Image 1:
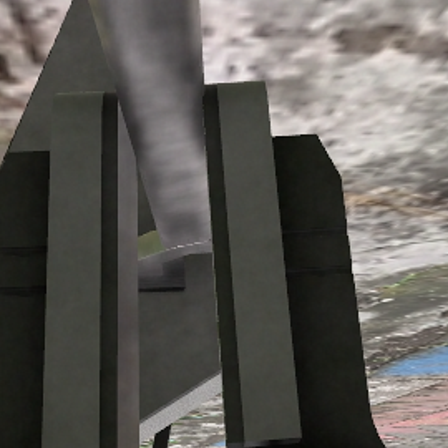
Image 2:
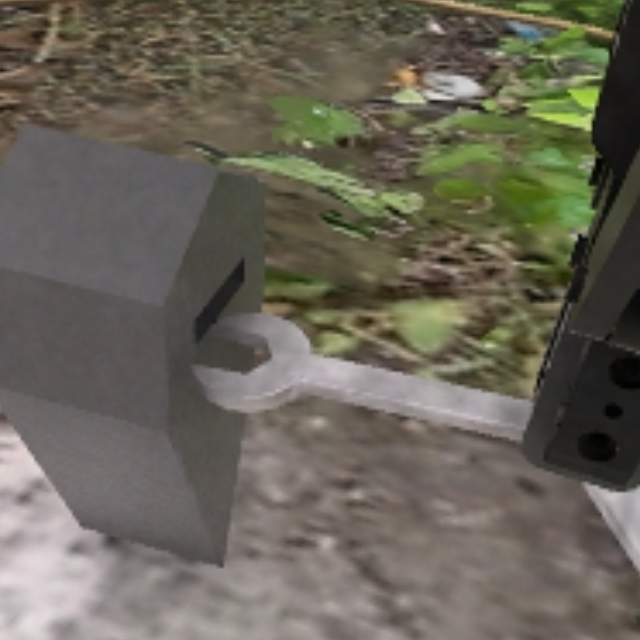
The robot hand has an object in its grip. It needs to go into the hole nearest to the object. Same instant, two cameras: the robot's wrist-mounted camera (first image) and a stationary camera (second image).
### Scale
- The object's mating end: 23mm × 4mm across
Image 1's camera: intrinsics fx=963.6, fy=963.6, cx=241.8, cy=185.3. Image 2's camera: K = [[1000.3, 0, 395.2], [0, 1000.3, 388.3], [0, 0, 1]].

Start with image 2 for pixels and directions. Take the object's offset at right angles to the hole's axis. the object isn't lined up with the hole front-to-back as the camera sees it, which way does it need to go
back, away from the camera
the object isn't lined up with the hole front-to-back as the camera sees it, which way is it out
forward, toward the camera
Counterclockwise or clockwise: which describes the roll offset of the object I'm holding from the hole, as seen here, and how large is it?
Counterclockwise, 9°.
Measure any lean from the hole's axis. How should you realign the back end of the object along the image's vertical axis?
Tilt it down
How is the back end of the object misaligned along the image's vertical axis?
Tilted up
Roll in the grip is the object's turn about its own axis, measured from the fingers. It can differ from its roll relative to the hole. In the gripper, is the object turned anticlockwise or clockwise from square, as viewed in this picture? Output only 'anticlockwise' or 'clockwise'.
anticlockwise
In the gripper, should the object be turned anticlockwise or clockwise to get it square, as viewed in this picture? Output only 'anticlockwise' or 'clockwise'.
clockwise
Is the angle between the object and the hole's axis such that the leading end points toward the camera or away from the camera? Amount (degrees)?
0°
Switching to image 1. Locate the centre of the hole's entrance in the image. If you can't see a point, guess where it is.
(116, 276)
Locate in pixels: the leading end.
(190, 259)
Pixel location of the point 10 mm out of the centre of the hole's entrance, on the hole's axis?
(111, 264)
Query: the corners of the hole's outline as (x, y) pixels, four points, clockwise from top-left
(48, 261), (184, 257), (185, 291), (47, 295)
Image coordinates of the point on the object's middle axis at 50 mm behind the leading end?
(178, 186)
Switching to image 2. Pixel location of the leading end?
(202, 349)
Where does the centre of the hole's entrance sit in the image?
(220, 300)
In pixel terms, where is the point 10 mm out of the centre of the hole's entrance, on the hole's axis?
(267, 311)
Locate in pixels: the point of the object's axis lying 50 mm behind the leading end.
(456, 405)
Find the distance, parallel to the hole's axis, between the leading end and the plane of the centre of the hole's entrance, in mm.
2 mm
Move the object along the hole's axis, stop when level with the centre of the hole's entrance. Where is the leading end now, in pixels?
(192, 347)
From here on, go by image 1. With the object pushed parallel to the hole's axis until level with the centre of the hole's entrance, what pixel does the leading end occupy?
(191, 262)
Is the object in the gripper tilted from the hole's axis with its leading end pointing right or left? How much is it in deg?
right, 1°
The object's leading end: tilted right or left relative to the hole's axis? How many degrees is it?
right, 1°
